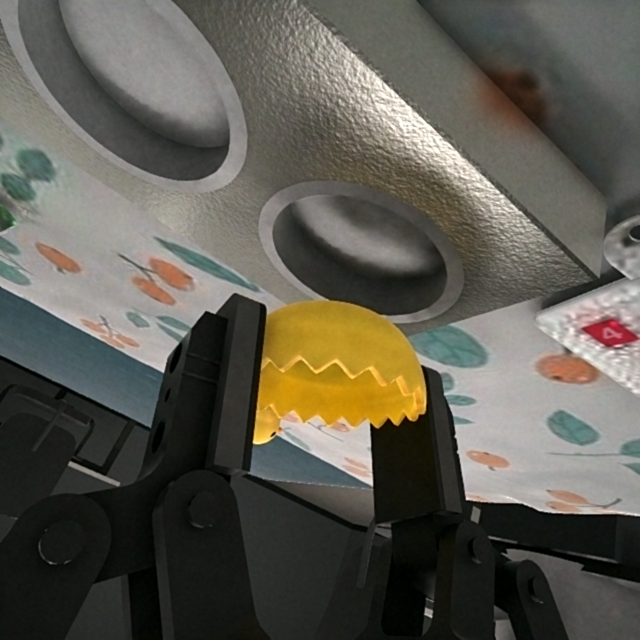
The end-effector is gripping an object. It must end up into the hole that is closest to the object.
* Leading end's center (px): (333, 322)
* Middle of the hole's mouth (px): (355, 263)
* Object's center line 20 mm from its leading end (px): (324, 398)
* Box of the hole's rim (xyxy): [272, 194, 446, 315]
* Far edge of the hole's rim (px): (339, 304)
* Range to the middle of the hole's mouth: 12.3 cm
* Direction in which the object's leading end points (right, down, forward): [0.12, -0.90, 0.43]
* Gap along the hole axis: 15.6 mm
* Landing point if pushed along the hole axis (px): (352, 274)

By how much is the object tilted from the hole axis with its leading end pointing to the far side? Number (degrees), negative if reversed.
-1

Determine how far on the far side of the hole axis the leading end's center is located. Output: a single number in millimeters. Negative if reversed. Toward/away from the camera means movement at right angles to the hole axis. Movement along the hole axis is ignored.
+5.4

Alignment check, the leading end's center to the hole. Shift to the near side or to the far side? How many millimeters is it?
Near side, 5.4 mm

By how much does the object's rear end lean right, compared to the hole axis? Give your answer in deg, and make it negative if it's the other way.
+14
